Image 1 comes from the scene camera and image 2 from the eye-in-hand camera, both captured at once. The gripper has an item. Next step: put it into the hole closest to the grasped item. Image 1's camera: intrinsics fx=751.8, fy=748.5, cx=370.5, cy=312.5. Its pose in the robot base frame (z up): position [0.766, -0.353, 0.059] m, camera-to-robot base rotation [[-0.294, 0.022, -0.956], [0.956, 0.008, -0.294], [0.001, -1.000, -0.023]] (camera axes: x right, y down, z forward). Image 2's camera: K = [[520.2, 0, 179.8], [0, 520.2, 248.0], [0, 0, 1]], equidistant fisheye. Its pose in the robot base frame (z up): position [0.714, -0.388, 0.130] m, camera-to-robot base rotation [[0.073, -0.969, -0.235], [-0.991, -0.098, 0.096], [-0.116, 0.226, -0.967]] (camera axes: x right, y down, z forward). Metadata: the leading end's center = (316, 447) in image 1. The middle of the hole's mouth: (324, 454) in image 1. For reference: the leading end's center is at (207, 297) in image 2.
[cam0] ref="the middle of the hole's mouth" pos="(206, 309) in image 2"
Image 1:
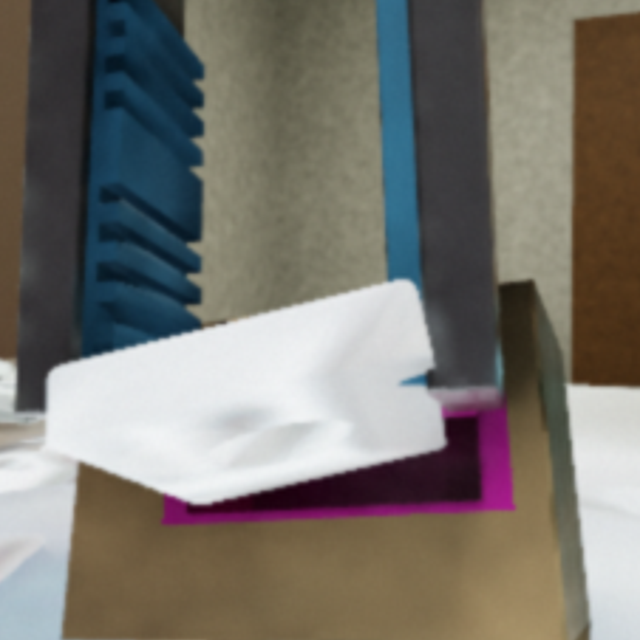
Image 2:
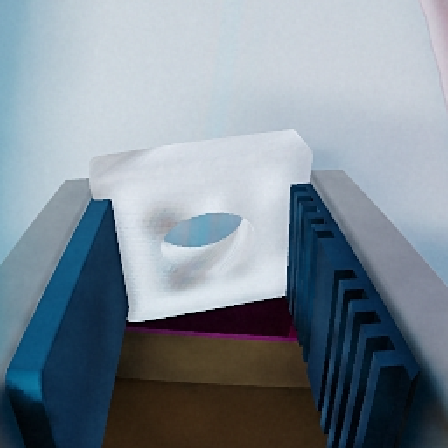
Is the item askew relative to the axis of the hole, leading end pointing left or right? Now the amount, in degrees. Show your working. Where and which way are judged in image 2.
Leading end at (207, 297)
20 mm back along its center line: (203, 204)
If it were straight, that would be at (221, 197)
The difference has a component of 16.3 px left
At about 6.35 px/mm, that's 16.3 / 6.35 = 2.6 mm
Its back end leans asin(2.6 / 20) = 7° that way, so its leading end points right
Answer: 7 degrees right

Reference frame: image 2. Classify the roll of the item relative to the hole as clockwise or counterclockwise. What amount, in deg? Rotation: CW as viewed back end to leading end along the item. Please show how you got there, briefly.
Across its leading end, its midline runs from (124, 311) to (286, 283)
Matched to the hole, that would run from (124, 300) to (290, 294)
So it's rolled about 11° counterclockwise
Answer: 11 degrees counterclockwise

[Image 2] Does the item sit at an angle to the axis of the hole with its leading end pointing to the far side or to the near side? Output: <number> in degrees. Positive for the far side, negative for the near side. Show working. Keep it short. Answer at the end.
If it were straight, the item would be seen about 53° from end-on
It's seen about 46° from end-on
Its back end leans 53 - 46 = 7° to the near side, so its leading end points to the far side
Answer: +7

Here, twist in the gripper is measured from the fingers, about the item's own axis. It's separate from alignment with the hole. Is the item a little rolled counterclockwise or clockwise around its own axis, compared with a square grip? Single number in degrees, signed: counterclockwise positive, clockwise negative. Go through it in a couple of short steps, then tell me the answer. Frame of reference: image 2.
Across its leading end, its midline runs from (124, 311) to (286, 283)
Square in the fingers, that would run from (124, 300) to (290, 294)
So it's rolled about 11° counterclockwise
Answer: +11
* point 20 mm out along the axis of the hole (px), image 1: (245, 429)
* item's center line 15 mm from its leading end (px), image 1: (277, 410)
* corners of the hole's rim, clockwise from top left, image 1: (191, 413), (475, 387), (482, 501), (186, 514)
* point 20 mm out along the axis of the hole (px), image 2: (219, 213)
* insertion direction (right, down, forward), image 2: [-0.08, 0.85, 0.53]
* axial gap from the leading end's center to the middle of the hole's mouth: 3.0 mm
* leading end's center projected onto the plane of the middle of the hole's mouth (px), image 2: (205, 310)
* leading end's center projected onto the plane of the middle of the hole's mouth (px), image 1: (325, 450)
